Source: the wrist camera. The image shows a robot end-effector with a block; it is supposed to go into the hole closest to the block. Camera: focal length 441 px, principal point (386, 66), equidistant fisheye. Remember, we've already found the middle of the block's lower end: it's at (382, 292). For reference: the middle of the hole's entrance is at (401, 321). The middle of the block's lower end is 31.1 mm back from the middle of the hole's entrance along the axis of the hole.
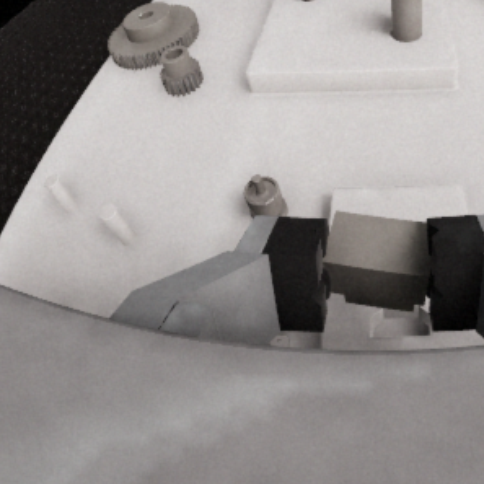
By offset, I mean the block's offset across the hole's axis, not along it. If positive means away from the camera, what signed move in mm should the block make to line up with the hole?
+3 mm
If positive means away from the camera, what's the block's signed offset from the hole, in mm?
-3 mm
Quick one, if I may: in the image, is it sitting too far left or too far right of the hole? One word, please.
left
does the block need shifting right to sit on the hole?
yes
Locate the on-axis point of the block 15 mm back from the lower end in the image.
(381, 266)
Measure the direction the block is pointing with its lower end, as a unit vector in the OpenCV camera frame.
[0.01, 0.79, 0.61]
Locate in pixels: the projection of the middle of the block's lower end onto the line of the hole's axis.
(401, 281)
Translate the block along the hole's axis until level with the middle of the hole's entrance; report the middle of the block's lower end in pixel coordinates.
(385, 331)
